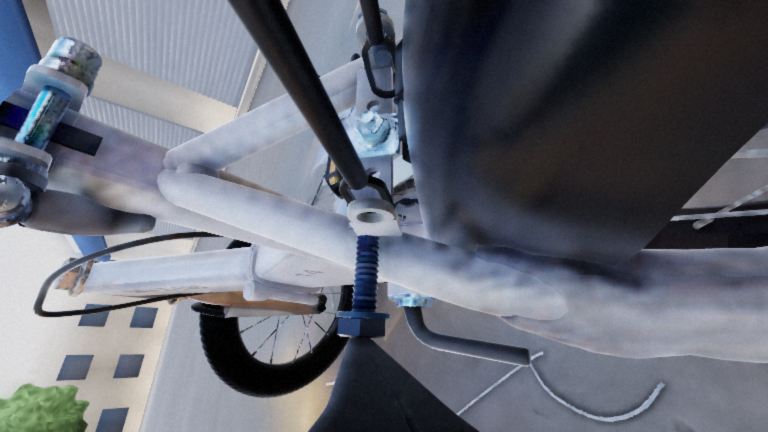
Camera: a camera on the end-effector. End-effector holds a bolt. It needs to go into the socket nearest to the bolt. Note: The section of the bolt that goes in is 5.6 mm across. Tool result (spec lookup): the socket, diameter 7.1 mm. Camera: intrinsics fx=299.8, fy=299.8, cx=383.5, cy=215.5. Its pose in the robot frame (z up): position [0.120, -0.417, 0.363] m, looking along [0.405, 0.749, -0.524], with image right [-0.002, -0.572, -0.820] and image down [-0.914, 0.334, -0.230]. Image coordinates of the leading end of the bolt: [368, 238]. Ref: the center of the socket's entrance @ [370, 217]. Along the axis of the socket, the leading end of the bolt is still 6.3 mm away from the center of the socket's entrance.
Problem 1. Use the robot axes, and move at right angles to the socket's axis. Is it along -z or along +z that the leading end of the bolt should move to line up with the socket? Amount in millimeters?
1.5 mm -z
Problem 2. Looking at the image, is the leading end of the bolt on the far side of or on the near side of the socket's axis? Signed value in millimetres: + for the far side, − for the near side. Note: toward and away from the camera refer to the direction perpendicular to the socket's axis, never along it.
-2.3
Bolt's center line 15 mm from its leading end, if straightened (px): [365, 302]
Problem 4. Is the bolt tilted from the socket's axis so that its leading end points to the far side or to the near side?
Near side
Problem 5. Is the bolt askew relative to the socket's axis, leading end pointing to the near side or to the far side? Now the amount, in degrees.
5° to the near side
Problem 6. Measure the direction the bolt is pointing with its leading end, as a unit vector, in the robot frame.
[1.00, -0.10, 0.01]
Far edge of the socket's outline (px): [370, 223]
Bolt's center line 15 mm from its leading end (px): [364, 302]
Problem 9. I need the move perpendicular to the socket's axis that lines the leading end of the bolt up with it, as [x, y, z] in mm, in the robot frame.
[0.0, 1.8, -1.5]
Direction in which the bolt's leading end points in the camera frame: [0.04, -0.95, 0.32]
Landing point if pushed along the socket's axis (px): [369, 214]
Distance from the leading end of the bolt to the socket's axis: 2.3 mm
